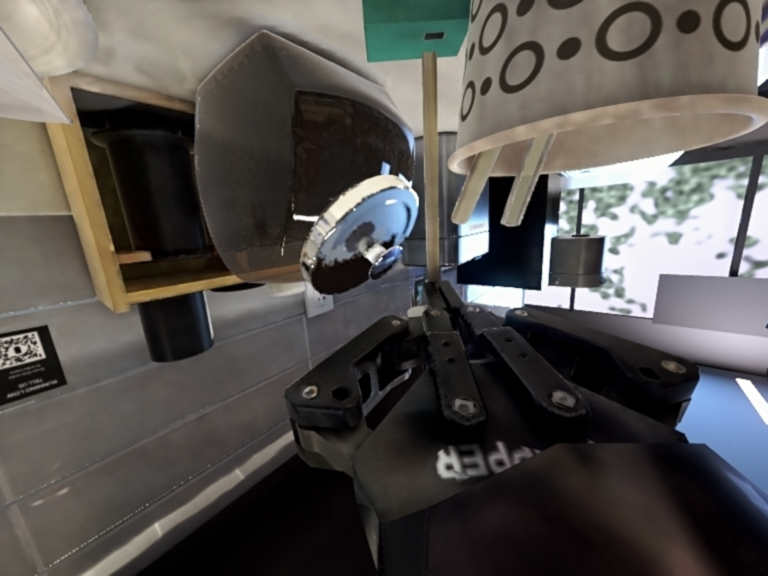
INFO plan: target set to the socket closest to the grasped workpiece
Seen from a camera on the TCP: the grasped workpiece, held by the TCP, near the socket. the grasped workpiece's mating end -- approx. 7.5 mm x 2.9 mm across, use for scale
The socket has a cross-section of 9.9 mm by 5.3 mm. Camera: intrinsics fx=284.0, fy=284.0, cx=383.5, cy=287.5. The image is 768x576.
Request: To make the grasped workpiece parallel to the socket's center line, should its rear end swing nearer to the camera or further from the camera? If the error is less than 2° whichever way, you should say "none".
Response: none
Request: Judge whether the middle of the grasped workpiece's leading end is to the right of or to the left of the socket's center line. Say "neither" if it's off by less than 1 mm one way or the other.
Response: Left
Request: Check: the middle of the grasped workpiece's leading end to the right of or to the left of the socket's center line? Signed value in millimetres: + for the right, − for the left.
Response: -3
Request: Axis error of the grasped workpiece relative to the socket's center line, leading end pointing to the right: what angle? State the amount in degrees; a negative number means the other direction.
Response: 0
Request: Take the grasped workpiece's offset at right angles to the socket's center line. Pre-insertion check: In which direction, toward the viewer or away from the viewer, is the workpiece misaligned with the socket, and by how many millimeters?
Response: Toward the viewer, 3 mm
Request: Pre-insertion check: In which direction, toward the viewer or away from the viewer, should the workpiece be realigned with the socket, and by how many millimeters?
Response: Away from the viewer, 3 mm
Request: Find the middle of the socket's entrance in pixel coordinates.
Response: (434, 36)
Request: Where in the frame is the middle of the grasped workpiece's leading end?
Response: (429, 53)
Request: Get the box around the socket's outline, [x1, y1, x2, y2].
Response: [423, 31, 445, 40]
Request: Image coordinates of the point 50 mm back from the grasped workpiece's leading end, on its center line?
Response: (431, 159)
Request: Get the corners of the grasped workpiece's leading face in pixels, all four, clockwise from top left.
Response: (422, 52), (437, 51), (435, 54), (421, 55)
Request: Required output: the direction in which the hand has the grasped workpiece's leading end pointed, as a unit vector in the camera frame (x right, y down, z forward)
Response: [-0.06, -0.97, -0.22]
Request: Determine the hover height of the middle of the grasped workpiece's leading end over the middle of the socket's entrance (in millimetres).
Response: 9 mm
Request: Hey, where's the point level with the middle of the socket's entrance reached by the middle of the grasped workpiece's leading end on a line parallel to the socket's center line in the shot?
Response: (428, 33)
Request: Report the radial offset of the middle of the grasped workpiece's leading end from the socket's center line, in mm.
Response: 4 mm
